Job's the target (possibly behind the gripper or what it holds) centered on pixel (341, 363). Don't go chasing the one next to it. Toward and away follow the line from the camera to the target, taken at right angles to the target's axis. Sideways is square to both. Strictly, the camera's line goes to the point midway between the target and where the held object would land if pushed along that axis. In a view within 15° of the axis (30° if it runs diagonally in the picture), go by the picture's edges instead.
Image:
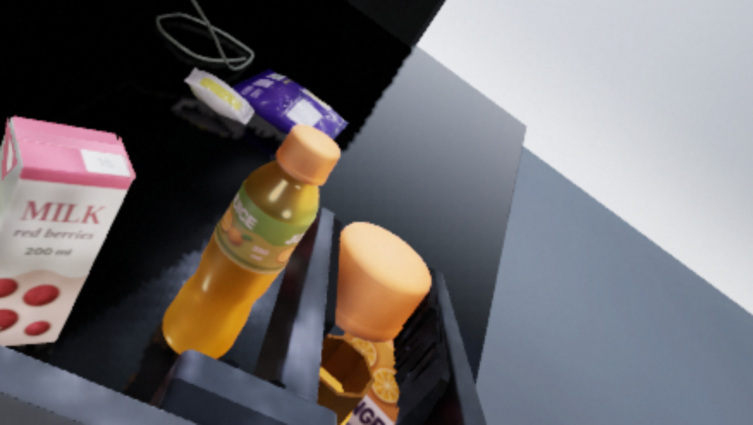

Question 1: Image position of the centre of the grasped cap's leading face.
(355, 301)

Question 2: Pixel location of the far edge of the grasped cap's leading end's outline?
(372, 282)

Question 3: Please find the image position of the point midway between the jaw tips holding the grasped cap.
(366, 266)

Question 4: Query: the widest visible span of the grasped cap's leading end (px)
105 px

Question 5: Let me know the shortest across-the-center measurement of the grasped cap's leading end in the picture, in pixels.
56 px

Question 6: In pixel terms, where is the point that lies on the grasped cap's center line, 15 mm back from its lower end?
(382, 265)

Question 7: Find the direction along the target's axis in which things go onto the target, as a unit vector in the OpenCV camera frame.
[-0.53, 0.74, 0.40]

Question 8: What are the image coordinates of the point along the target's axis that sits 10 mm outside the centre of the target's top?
(357, 343)

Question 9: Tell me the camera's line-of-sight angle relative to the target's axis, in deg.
51°

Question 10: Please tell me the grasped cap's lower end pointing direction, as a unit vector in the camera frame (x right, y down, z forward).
[-0.52, 0.77, 0.36]

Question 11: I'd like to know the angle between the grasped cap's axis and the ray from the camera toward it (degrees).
59°

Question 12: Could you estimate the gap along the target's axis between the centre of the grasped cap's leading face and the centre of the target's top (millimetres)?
25.8 mm

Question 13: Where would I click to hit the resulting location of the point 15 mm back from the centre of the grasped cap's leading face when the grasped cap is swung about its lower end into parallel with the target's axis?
(382, 266)

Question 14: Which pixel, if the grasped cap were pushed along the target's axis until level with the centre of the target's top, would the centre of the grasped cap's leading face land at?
(313, 356)

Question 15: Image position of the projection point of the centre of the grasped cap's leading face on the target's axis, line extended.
(384, 311)

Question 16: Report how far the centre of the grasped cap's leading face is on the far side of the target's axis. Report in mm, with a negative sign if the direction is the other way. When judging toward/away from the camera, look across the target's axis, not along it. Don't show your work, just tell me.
-6.2

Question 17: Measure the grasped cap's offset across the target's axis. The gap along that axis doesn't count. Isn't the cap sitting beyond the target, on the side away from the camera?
No

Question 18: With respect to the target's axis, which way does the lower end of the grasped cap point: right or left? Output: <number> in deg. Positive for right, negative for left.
2

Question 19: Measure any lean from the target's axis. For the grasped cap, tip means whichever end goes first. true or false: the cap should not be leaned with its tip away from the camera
false

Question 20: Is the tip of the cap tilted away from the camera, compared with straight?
No
